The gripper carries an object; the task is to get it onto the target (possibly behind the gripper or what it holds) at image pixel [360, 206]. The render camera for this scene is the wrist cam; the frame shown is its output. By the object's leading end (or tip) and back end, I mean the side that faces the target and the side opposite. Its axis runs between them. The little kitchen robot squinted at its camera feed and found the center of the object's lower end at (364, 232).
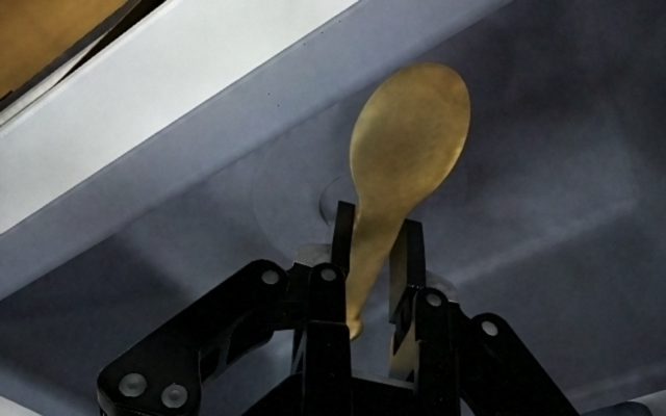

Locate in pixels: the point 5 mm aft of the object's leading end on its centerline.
(367, 241)
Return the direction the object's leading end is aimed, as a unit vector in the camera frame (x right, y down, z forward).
[-0.16, -0.70, 0.70]
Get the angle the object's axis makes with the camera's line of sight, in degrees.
50
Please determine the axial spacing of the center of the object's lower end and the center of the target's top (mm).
12.6
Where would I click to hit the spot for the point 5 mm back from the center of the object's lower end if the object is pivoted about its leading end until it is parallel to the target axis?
(366, 240)
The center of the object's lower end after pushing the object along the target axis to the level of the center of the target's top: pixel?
(362, 214)
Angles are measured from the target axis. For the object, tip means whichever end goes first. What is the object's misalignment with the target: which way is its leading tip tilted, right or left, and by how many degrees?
Left, 6 degrees
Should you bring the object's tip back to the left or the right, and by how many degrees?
The right, 6°
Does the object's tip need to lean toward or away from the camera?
It needs to lean away from the camera.
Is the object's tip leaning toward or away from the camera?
It's leaning toward the camera.
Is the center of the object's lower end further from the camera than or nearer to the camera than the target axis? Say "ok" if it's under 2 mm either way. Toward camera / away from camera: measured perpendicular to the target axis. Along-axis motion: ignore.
Further
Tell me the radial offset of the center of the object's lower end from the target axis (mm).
4.5
